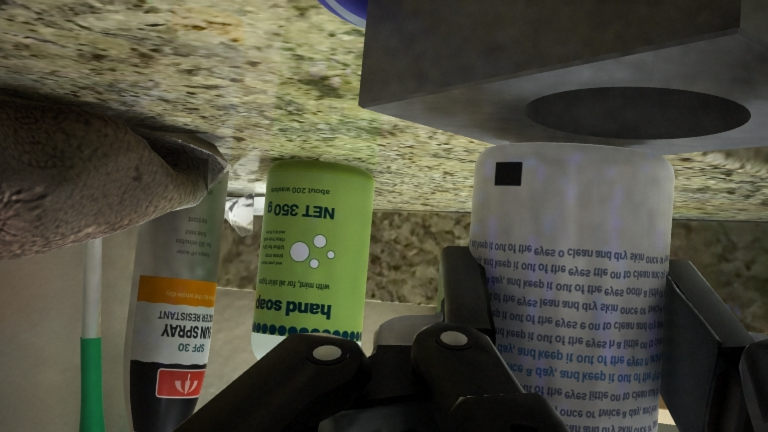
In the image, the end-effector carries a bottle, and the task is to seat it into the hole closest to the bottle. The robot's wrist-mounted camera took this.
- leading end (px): [573, 151]
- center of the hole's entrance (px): [633, 116]
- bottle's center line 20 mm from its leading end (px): [566, 255]
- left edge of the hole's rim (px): [523, 112]
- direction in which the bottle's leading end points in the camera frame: [0.07, -1.00, 0.01]
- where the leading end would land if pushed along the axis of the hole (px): [575, 129]
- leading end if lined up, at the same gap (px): [631, 139]
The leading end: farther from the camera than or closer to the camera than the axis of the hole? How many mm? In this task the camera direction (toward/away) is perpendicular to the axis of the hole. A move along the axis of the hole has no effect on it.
12.6 mm farther
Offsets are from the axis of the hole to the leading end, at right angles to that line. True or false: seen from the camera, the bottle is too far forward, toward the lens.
False
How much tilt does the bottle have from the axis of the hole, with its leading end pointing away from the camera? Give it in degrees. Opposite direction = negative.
-6
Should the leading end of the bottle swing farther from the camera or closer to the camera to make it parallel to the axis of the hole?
farther
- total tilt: 6°
